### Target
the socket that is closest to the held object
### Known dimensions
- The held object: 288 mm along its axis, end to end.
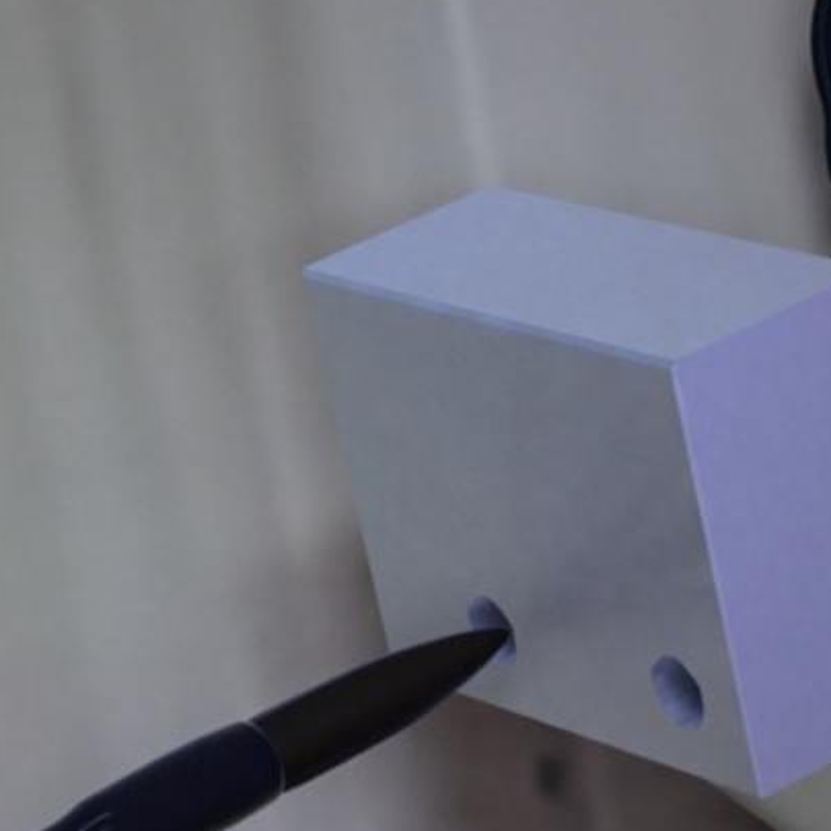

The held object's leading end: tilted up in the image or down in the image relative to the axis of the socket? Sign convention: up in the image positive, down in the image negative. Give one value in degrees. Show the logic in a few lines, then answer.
Leading end at [512, 629]
30 mm back along its center line: [296, 739]
If it were straight, that would be at [294, 736]
The difference has a component of 4.1 px down in the image
At about 9.35 px/mm, that's 4.1 / 9.35 = 0.4 mm
Its rear end leans asin(0.4 / 30) = 1° that way, so its leading end points up in the image
Final answer: 1
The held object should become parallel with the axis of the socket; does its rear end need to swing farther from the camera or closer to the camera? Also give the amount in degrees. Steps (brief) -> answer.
Leading end at [512, 629]
30 mm back along its center line: [296, 739]
If it were straight, that would be at [294, 736]
The difference has a component of 1.1 px closer to the camera
At about 4.28 px/mm, that's 1.1 / 4.28 = 0.3 mm
Its rear end leans asin(0.3 / 30) = 1° that way, so its leading end points farther from the camera
Final answer: 1 degree farther
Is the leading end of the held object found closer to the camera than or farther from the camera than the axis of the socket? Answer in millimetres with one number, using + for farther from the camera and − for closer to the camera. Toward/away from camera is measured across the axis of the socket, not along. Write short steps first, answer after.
Leading end at [512, 629], socket at [492, 631]
Gap along the axis ≈ 1.4 mm
Pushed straight in, it lands at [522, 624]
Its miss has a component of 29.7 px closer to the camera
Scale that way ≈ 4.51 px/mm
Offset = 29.7 / 4.51 = 6.6 mm
Final answer: -6.6
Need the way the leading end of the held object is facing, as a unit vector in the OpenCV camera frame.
[0.79, -0.39, 0.46]
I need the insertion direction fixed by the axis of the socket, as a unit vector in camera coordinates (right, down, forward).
[0.80, -0.38, 0.46]
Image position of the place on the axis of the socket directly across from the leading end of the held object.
[482, 636]
